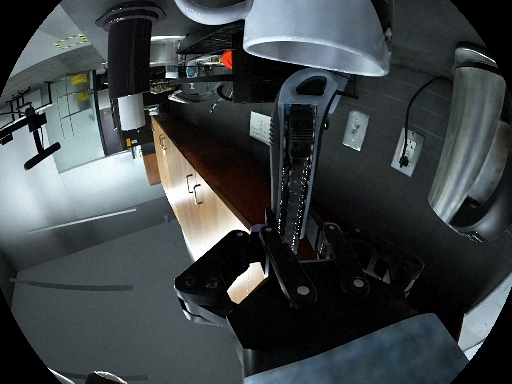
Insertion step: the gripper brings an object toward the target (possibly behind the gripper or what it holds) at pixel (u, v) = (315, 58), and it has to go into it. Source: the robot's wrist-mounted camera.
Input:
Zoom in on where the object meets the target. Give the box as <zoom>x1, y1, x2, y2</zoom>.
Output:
<zoom>160, 0, 420, 260</zoom>
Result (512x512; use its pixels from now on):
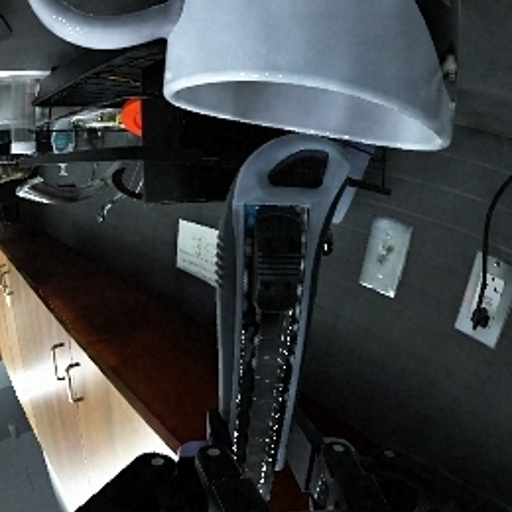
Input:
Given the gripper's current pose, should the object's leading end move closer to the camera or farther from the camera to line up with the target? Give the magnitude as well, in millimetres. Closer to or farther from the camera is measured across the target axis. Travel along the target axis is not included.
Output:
Hard to tell from this view: somewhere between 22 mm closer and 6 mm closer. I'd look again from closer, or from another side.
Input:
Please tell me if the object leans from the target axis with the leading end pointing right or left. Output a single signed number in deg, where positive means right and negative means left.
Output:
-5
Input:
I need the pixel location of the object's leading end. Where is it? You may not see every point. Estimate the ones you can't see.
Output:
[303, 134]
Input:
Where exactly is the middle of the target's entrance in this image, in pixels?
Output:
[306, 115]
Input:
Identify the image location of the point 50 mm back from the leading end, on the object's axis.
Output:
[296, 273]
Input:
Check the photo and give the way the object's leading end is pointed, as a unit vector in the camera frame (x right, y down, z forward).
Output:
[-0.01, -0.86, -0.51]
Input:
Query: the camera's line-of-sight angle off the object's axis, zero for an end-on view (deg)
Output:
82 degrees
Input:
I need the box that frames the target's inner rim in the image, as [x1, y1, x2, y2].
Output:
[173, 82, 436, 145]
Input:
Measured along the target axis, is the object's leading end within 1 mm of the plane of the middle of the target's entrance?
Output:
No
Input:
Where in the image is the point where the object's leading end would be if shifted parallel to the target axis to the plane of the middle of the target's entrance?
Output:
[305, 120]
